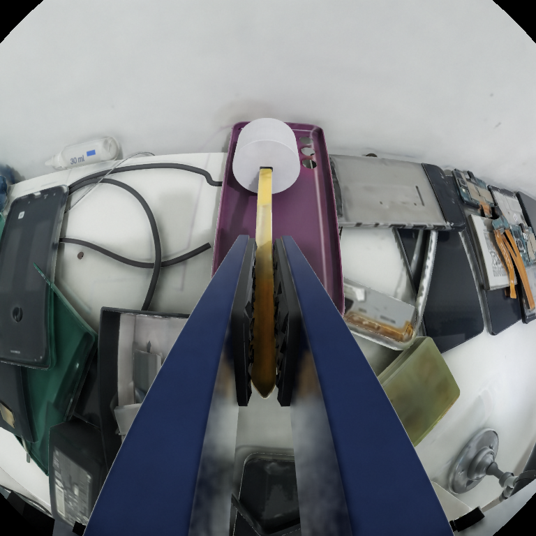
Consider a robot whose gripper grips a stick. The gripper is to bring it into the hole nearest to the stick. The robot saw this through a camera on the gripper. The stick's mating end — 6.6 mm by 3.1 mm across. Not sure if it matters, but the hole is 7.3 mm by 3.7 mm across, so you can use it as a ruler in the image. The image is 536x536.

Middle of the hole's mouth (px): (266, 169)
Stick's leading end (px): (265, 170)
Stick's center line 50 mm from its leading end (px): (264, 231)
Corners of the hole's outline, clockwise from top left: (259, 166), (273, 166), (272, 172), (259, 171)
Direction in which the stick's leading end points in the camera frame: [0.00, -0.78, 0.63]
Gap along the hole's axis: 0.4 mm
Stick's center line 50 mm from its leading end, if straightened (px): (263, 240)
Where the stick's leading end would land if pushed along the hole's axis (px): (265, 170)
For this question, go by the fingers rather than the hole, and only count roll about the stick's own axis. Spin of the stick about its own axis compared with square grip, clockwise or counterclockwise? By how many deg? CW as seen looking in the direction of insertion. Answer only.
Counterclockwise, 5.4°
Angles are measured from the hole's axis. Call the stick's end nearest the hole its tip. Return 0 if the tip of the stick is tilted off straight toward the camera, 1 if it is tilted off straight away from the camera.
1
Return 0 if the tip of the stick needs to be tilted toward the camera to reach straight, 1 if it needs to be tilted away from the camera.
0
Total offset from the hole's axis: 0.5 mm
